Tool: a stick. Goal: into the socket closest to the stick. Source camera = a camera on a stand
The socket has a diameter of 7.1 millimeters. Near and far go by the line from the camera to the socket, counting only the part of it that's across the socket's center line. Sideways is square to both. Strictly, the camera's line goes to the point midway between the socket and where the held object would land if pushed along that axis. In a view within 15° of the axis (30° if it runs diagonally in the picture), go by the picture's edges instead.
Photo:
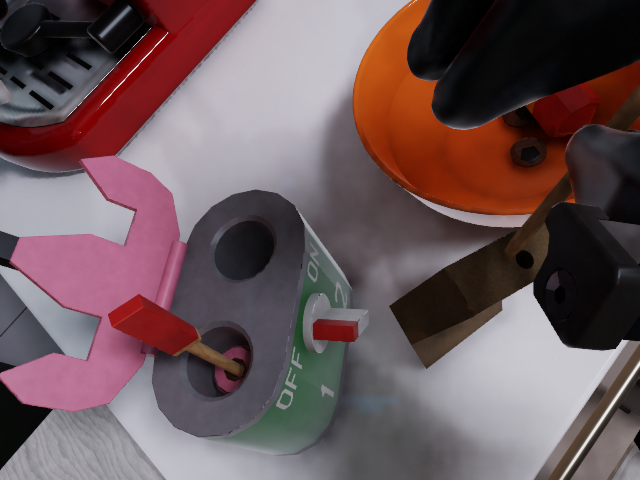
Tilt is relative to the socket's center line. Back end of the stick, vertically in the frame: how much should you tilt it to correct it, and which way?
14°, down
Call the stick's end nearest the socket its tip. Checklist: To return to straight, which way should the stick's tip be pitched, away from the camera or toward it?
The tip should be pitched 8° away from the camera.
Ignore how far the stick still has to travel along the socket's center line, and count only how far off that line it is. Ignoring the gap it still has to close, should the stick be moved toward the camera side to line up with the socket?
No
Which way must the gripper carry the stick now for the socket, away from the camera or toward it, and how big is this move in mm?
Away from the camera, 8 mm.
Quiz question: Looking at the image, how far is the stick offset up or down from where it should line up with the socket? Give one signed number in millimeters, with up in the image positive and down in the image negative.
+4 mm
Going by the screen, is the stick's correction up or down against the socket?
The correction is down on the screen.
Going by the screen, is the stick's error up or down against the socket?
The error is up on the screen.
